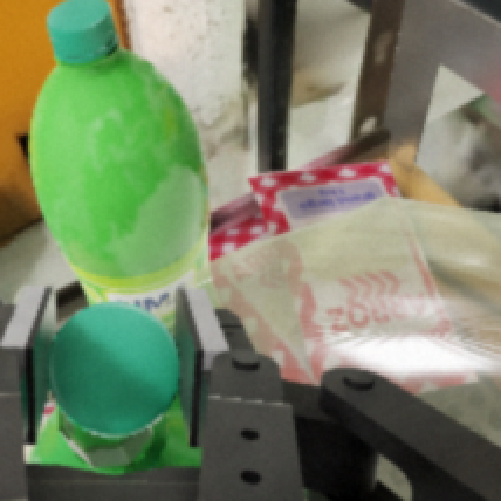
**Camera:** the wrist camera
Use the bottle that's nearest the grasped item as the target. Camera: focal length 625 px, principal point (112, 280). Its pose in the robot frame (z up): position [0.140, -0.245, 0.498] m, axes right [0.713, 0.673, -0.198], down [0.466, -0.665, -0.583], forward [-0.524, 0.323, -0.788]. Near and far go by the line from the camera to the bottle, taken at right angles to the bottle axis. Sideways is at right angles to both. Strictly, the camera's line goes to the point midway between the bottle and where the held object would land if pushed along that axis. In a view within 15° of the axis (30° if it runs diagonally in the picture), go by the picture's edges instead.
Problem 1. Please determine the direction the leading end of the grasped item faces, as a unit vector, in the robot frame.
[-0.38, 0.15, -0.91]
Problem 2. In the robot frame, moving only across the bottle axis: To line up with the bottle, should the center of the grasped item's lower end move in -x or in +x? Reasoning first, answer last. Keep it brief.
Move right ≈ -6.8 mm, along [0.41, 0.91, 0.00]
Move away from the camera ≈ 3.0 mm, along [-0.91, 0.41, 0.00]
x: -6.8 × 0.41 + 3.0 × -0.91 = -5.5 mm
Answer: -x
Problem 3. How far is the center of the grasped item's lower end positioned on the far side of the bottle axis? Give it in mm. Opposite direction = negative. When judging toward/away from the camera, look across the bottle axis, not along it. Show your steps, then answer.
Leading end at (114, 373), bottle at (101, 407)
Gap along the axis ≈ 18.7 mm
Pushed straight on, it lands at (127, 405)
Its miss has a component of 10.0 px towards the camera
Scale that way ≈ 3.3 px/mm
Offset = 10.0 / 3.3 = 3.0 mm
Answer: -3.0
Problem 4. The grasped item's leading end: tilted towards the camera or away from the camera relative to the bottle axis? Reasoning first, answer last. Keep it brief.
Leading end at (114, 373)
10 mm back along its center line: (114, 369)
If it were straight, that would be at (106, 354)
The difference has a component of 15.1 px towards the camera
At about 3.67 px/mm, that's 15.1 / 3.67 = 4.1 mm
Its rear end leans asin(4.1 / 10) = 24° that way, so its leading end points away from the camera
Answer: away
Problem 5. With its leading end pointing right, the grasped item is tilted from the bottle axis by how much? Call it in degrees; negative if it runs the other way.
-1
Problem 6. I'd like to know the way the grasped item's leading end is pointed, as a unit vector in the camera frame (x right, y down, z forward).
[0.01, 0.25, 0.97]
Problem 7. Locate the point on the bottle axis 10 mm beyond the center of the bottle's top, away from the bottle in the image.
(93, 391)
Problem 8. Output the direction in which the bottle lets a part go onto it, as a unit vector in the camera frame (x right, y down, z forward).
[0.20, 0.58, 0.79]
